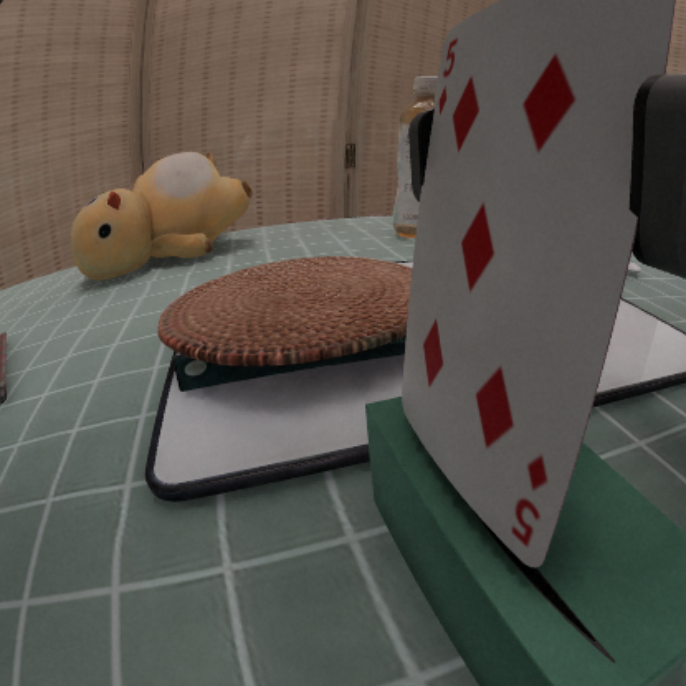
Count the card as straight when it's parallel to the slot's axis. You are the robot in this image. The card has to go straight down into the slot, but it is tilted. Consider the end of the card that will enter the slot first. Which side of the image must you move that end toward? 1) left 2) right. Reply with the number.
2

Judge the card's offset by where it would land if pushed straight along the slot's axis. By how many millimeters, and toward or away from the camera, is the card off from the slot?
8 mm away from the camera.

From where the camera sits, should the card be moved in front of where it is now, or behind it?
in front

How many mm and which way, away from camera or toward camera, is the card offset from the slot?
8 mm away from the camera.

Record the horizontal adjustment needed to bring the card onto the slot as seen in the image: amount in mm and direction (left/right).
9 mm right

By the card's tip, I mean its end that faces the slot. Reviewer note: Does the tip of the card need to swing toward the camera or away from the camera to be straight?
The tip needs to swing 6° away from the camera.

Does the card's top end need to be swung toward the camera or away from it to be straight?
The top end needs to be swung toward the camera.
